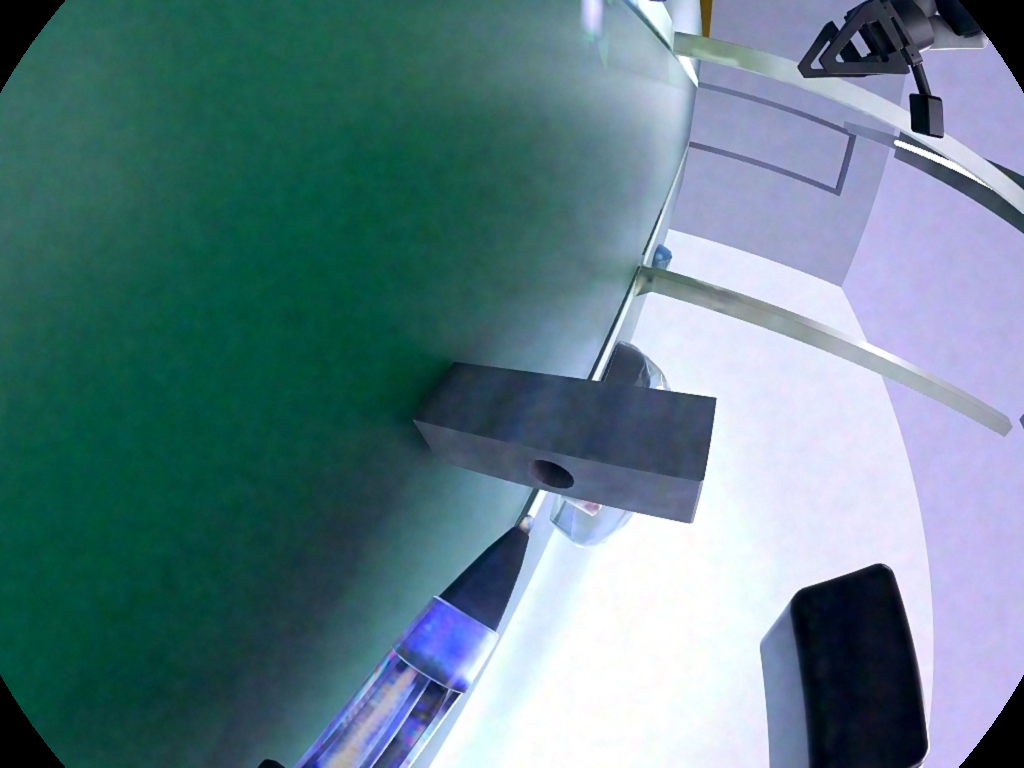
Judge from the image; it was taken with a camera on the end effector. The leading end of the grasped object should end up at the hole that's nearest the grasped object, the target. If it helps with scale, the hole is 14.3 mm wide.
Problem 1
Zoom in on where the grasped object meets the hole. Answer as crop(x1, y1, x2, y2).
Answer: crop(390, 450, 680, 740)
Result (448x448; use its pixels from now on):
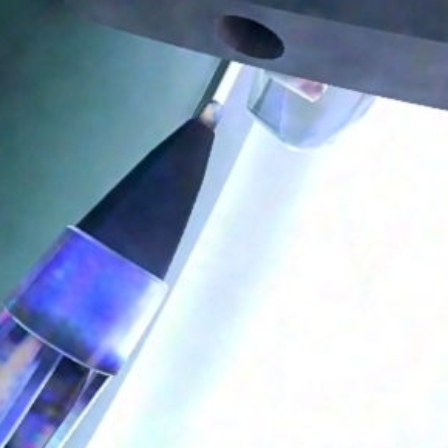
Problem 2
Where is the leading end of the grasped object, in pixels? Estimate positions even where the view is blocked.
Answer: (217,103)
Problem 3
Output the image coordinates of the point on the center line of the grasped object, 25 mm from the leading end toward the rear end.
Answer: (143,218)
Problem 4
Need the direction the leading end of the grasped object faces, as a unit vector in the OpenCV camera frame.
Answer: [0.51, -0.68, 0.52]
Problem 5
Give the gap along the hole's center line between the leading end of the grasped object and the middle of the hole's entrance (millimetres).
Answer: 13.6
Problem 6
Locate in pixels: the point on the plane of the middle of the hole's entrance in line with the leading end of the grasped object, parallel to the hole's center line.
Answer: (245,43)
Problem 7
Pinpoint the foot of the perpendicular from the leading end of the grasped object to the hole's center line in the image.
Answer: (220,99)
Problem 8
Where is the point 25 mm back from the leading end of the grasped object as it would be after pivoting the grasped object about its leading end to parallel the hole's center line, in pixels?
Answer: (157,224)
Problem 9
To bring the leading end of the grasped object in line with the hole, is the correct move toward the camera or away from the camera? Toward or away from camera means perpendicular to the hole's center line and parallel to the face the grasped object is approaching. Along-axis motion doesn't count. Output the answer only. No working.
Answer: toward
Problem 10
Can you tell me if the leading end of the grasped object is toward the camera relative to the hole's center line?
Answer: no
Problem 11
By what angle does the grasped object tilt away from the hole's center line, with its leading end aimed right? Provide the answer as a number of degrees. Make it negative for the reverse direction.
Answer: 6
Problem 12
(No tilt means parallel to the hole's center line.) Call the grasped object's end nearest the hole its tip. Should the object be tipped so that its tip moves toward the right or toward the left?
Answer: Its tip should move toward the left.
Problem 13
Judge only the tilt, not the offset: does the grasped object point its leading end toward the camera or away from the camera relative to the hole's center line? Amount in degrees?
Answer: 3° toward
